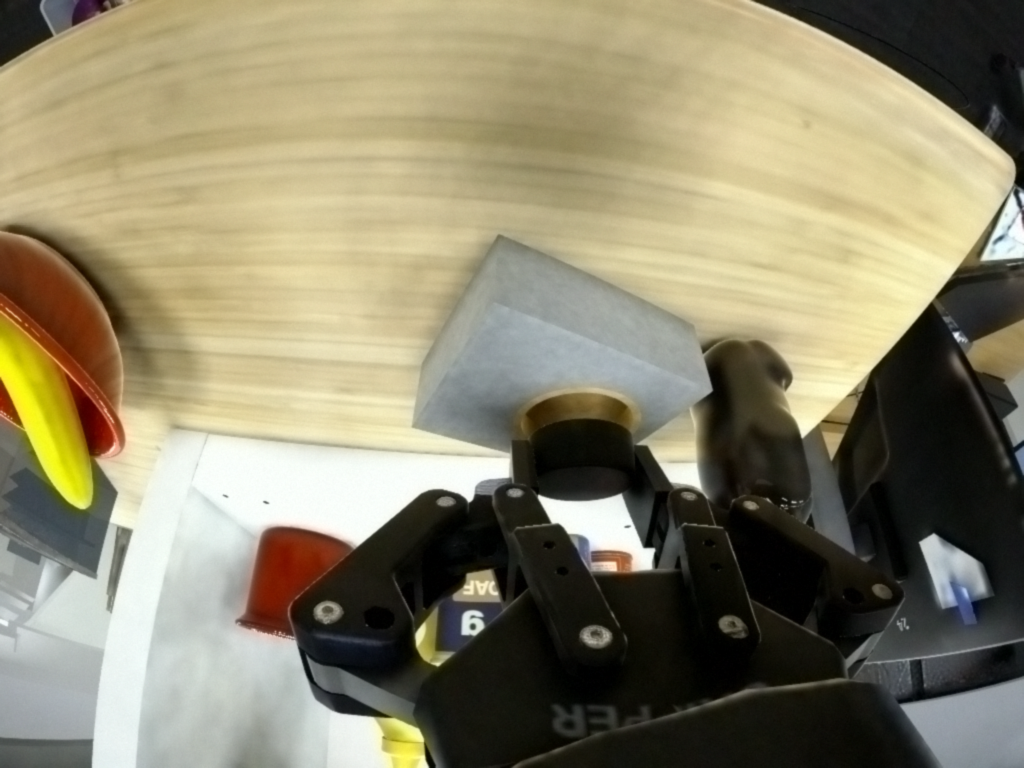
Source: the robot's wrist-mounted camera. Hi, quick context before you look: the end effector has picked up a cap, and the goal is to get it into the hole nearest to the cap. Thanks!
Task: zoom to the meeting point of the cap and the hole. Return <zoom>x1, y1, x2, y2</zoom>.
<zoom>490, 320, 680, 510</zoom>
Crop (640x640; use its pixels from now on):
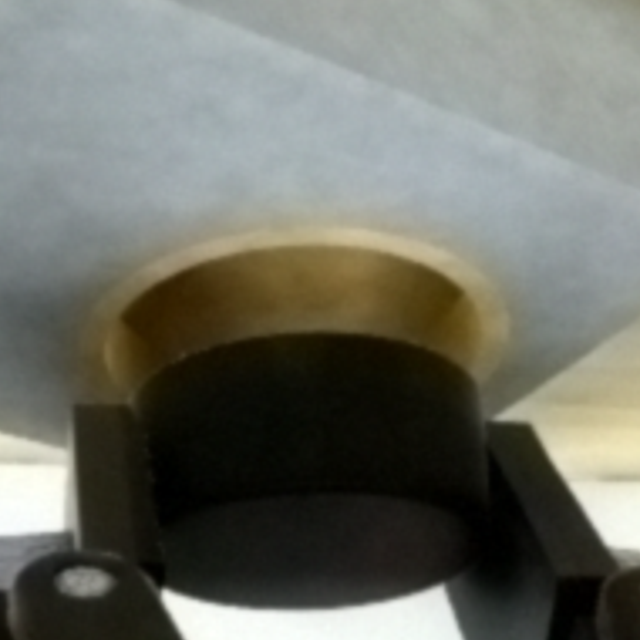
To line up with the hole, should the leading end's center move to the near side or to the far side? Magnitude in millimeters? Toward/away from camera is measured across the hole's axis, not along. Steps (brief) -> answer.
Leading end at (304, 414), hole at (295, 353)
Gap along the axis ≈ 11.6 mm
Pushed straight in, it lands at (298, 324)
Its miss has a component of 28.4 px to the near side
Scale that way ≈ 4.54 px/mm
Offset = 28.4 / 4.54 = 6.3 mm
Answer: Far side, 6.3 mm
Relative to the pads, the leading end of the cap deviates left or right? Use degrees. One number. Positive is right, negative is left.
0
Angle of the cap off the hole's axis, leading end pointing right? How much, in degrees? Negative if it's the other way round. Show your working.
Leading end at (304, 414)
10 mm back along its center line: (307, 499)
If it were straight, that would be at (309, 497)
The difference has a component of 2.2 px left
At about 9.44 px/mm, that's 2.2 / 9.44 = 0.2 mm
Its rear end leans asin(0.2 / 10) = 1° that way, so its leading end points right
Answer: 1
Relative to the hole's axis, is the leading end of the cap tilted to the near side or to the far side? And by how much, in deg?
Near side, 3°
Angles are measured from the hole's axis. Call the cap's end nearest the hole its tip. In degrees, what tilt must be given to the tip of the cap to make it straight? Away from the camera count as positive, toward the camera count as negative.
+3°
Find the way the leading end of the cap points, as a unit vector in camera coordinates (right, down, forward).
[0.03, -0.84, 0.54]
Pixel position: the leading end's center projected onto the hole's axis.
(300, 441)
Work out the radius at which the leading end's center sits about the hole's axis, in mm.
6.3 mm
